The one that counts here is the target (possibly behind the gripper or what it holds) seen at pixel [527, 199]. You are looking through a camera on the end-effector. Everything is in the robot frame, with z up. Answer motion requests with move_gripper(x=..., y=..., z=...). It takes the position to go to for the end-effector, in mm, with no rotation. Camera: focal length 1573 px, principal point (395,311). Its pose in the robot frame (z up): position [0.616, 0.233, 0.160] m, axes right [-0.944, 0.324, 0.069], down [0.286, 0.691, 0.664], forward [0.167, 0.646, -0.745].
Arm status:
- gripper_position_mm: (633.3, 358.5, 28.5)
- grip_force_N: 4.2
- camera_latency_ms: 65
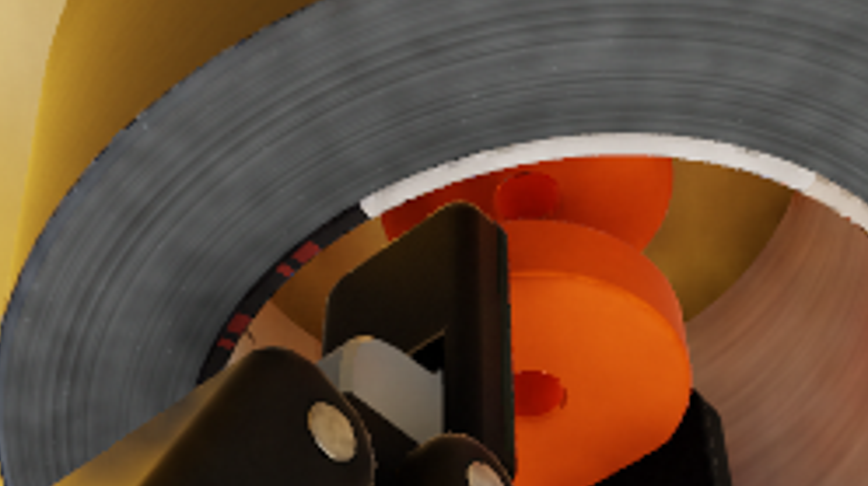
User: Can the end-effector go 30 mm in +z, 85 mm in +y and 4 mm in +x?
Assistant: move_gripper(x=637.3, y=443.5, z=58.5)
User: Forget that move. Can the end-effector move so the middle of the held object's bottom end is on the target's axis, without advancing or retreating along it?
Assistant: move_gripper(x=629.1, y=352.3, z=28.5)
